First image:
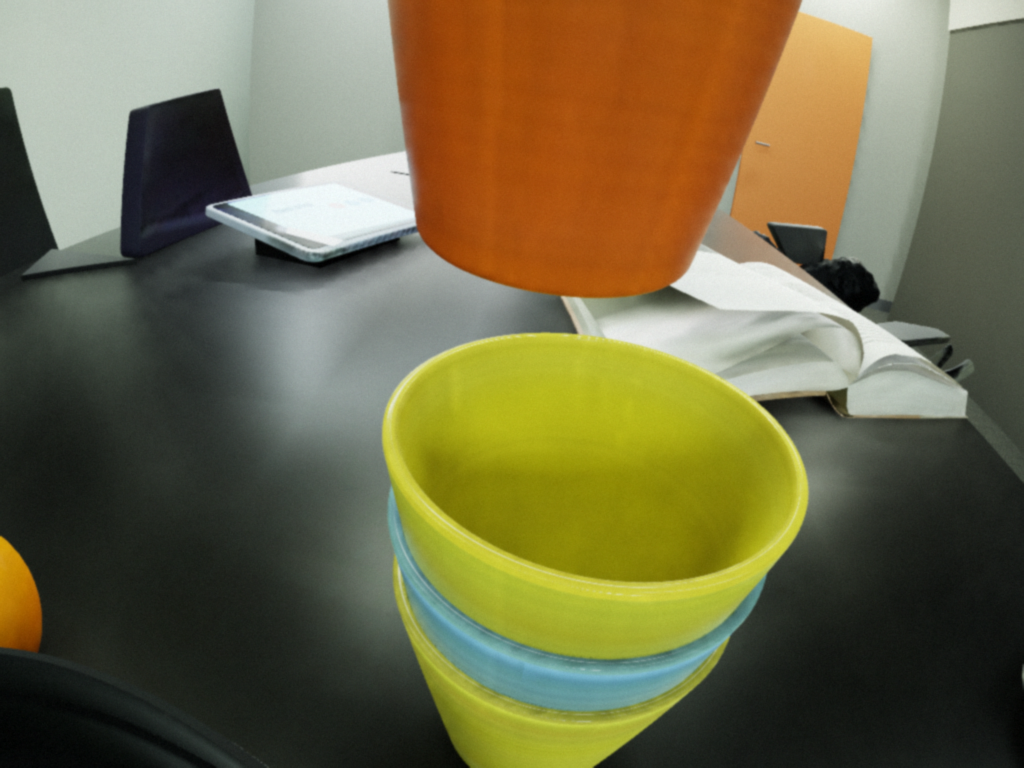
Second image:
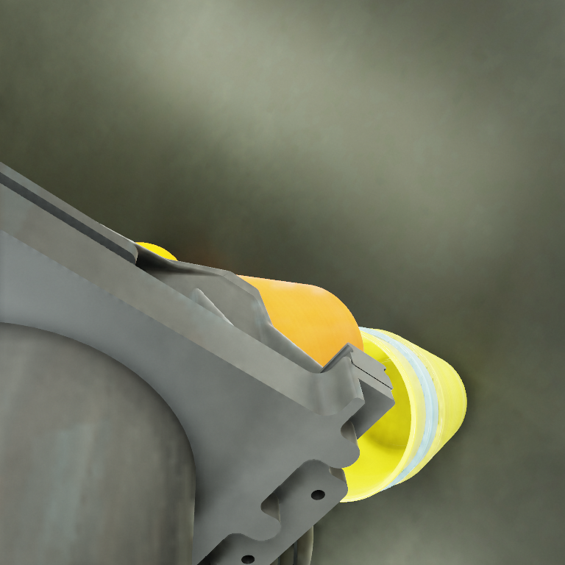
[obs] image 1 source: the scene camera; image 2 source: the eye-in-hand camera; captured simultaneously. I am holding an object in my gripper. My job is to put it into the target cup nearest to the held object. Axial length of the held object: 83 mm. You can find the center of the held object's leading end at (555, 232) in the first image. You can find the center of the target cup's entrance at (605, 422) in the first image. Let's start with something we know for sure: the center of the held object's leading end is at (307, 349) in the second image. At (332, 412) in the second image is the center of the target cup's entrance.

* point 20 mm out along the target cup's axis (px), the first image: (626, 319)
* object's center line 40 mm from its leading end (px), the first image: (583, 32)
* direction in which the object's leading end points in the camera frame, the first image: [-0.09, 0.77, 0.64]
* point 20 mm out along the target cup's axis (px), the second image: (311, 415)
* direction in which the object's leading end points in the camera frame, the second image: [0.58, -0.07, 0.81]
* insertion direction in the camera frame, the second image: [0.51, 0.11, 0.85]
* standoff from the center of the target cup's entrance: 27.5 mm
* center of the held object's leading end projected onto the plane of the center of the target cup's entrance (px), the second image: (337, 350)
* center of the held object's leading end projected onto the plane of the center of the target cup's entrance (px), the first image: (539, 355)
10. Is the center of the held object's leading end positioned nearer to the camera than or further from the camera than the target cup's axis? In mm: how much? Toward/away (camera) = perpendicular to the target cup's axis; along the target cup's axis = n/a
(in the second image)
nearer, 4.0 mm
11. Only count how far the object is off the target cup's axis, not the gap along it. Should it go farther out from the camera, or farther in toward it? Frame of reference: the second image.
Farther out from the camera, 4.0 mm.
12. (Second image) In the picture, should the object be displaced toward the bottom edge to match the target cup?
Yes
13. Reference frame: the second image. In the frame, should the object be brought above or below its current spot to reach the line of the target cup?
Below
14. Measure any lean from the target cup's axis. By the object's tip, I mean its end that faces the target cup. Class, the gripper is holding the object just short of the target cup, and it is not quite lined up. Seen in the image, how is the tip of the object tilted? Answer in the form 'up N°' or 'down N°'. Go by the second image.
up 9°
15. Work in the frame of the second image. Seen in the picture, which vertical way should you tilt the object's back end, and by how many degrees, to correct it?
Up, 9°
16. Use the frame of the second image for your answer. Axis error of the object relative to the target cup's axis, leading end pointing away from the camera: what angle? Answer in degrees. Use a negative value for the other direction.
-5
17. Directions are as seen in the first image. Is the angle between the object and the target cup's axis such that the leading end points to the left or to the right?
left
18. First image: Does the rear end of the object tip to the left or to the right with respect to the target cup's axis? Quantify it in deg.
right, 2 degrees
